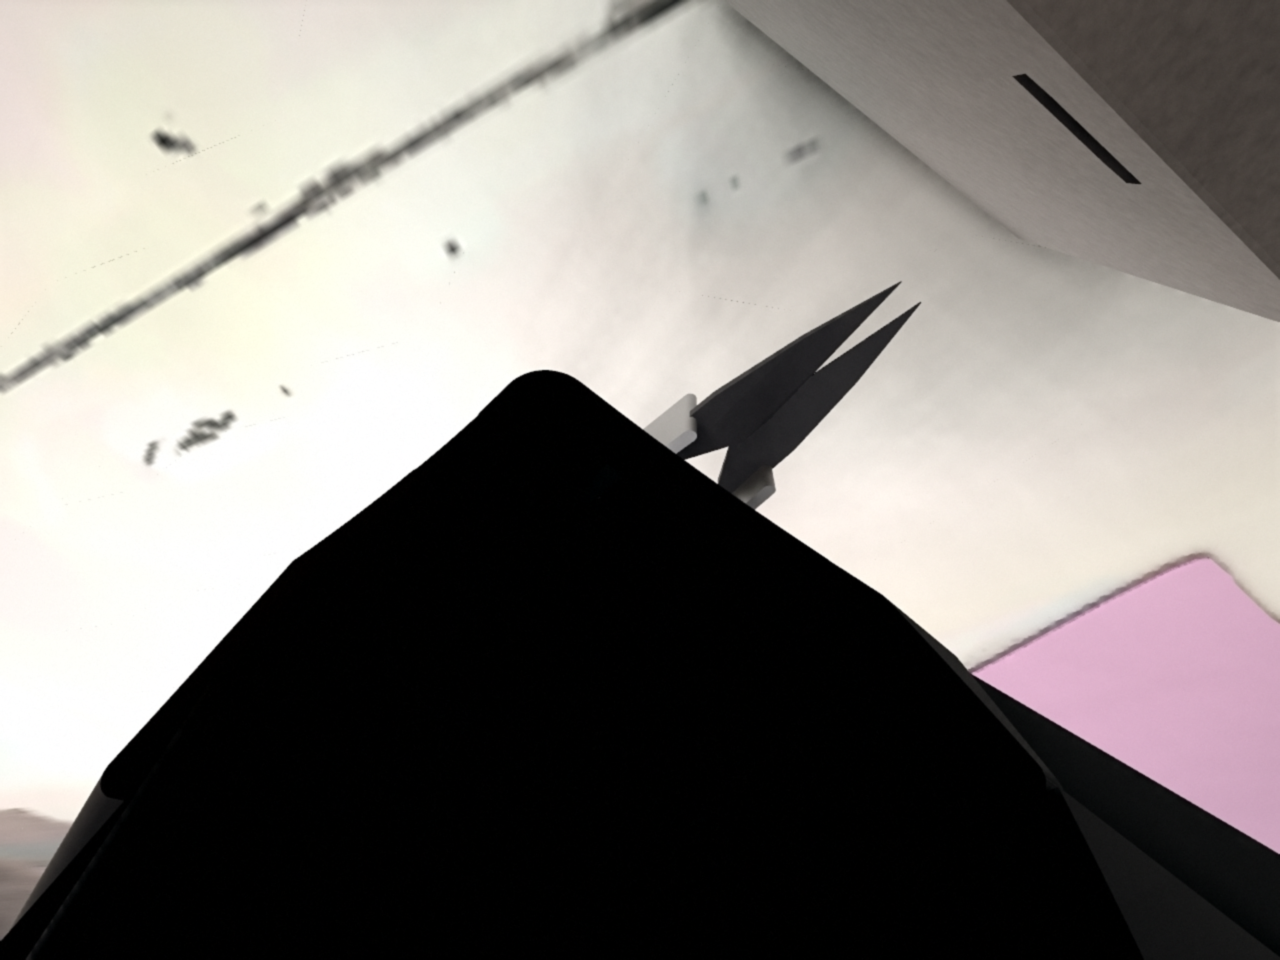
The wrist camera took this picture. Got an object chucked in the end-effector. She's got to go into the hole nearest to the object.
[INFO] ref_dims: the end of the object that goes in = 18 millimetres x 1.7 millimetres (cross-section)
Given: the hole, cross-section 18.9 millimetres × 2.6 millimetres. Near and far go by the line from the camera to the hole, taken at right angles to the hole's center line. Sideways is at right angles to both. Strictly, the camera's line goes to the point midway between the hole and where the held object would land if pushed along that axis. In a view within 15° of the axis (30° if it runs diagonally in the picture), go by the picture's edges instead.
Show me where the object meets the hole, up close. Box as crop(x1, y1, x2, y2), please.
crop(530, 0, 1280, 750)
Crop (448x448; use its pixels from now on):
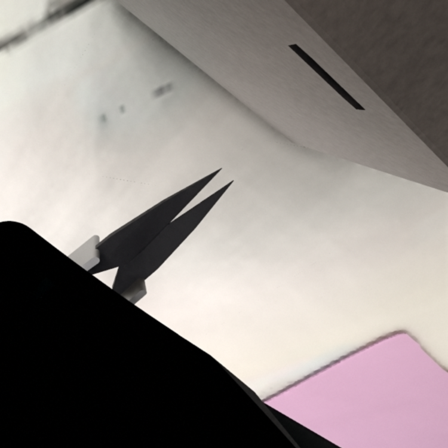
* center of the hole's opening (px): (328, 78)
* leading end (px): (227, 174)
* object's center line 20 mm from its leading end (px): (152, 236)
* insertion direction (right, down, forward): [0.48, -0.70, -0.54]
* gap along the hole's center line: 19.3 mm
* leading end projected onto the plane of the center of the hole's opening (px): (316, 71)
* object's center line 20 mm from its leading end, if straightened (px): (164, 248)

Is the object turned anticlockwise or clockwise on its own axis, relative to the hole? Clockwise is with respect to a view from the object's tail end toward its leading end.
clockwise

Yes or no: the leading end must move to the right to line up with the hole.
yes

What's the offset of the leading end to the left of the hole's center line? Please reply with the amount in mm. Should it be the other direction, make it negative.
+2.3

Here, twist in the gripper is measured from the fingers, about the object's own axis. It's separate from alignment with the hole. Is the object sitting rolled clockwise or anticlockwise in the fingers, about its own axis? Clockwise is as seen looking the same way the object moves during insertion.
clockwise

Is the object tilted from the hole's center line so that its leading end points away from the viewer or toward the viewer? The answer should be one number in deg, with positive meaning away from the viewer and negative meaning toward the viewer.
-1

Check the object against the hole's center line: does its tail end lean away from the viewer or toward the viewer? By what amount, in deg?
1° away

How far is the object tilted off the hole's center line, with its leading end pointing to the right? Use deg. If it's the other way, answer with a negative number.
+12

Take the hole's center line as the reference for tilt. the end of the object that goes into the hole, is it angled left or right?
right
